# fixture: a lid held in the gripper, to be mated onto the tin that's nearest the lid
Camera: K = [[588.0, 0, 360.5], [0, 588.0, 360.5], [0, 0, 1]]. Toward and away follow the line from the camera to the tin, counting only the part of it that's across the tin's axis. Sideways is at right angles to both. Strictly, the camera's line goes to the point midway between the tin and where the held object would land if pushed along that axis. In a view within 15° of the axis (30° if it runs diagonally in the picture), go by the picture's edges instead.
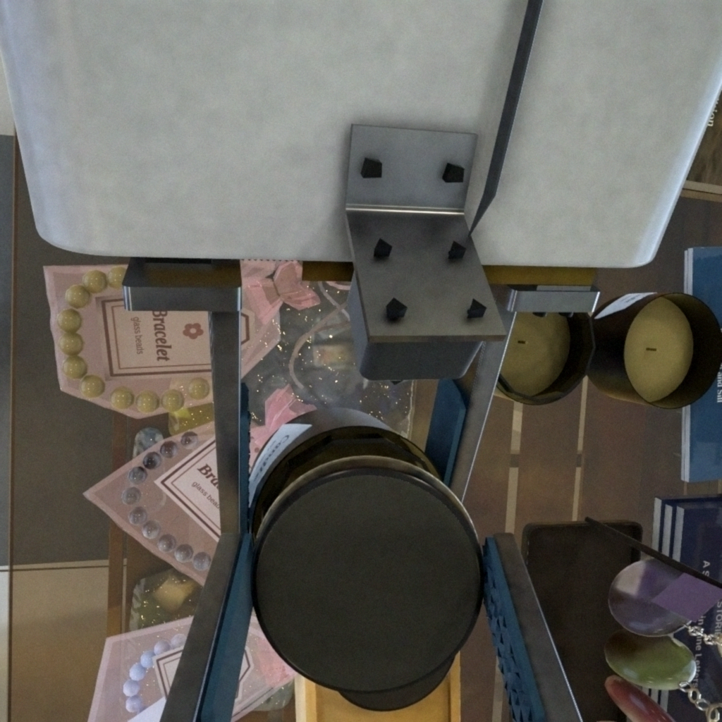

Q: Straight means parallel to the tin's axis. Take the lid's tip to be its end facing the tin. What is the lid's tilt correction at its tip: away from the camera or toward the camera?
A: The tip needs 6° toward the camera.

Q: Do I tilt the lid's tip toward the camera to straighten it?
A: Yes.

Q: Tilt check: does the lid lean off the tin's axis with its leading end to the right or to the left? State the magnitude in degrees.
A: 11° right

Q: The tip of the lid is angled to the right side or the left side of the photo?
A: It is angled to the right side.

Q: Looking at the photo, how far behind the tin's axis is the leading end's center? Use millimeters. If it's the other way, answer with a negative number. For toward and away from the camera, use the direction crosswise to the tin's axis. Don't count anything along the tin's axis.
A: 7

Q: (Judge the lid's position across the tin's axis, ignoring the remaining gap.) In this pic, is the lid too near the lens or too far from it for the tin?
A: Too far
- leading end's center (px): (367, 568)
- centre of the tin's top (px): (358, 530)
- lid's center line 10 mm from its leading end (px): (367, 583)
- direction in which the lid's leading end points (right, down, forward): [-0.01, -0.07, 1.00]
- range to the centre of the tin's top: 18.8 cm
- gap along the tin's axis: 9 mm
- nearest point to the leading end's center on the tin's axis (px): (365, 541)
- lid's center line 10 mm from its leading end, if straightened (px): (375, 583)
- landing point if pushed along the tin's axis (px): (360, 556)
